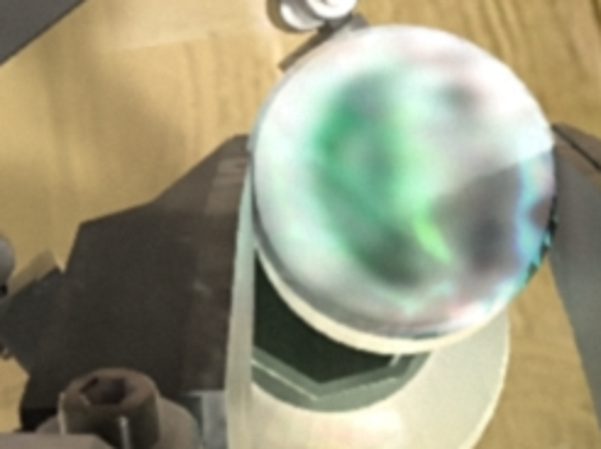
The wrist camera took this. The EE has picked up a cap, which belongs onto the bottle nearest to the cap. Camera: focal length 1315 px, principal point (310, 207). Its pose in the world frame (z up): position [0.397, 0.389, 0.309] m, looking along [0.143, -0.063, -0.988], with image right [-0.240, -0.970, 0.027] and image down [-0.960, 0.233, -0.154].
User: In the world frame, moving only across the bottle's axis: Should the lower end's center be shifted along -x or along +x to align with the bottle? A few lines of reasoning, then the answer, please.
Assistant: Move right ≈ -6.0 mm, along [-0.24, -0.97, 0.00]
Move toward the bottom of the picture ≈ 7.0 mm, along [-0.97, 0.24, 0.00]
x: -6.0 × -0.24 + 7.0 × -0.97 = -5.4 mm
Answer: -x

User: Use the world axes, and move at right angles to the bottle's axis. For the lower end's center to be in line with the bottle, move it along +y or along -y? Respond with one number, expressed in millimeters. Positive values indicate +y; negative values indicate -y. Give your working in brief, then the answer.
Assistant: Move right ≈ -6.0 mm, along [-0.24, -0.97, 0.00]
Move toward the bottom of the picture ≈ 7.0 mm, along [-0.97, 0.24, 0.00]
y: -6.0 × -0.97 + 7.0 × 0.24 = 7.5 mm
Answer: 7.5

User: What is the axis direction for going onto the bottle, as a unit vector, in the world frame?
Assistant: [0.00, 0.00, -1.00]

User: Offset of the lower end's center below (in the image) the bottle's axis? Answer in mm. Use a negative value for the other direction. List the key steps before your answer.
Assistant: Lower end at (394, 208), bottle at (333, 283)
Gap along the axis ≈ 9.1 mm
Pushed straight on, it lands at (386, 220)
Its miss has a component of 62.5 px toward the top of the picture
Scale that way ≈ 8.95 px/mm
Offset = 62.5 / 8.95 = 7.0 mm
Answer: -7.0

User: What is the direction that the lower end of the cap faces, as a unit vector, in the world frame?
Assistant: [-0.06, -0.01, -1.00]

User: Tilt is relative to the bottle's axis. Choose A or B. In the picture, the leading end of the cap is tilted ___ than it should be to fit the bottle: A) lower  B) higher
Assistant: A

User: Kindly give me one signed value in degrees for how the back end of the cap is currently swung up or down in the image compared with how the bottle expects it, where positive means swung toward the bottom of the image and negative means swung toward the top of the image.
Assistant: -3°

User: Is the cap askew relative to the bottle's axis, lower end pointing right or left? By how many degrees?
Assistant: Right, 1°

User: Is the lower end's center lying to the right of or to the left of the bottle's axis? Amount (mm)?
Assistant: Right, 6.0 mm

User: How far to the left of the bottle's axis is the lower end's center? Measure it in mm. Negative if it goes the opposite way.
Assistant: -6.0

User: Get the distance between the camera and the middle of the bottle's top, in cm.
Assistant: 14.5 cm

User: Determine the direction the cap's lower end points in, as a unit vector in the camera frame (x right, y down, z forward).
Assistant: [0.00, 0.21, 0.98]

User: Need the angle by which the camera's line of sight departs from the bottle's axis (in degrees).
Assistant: 6°
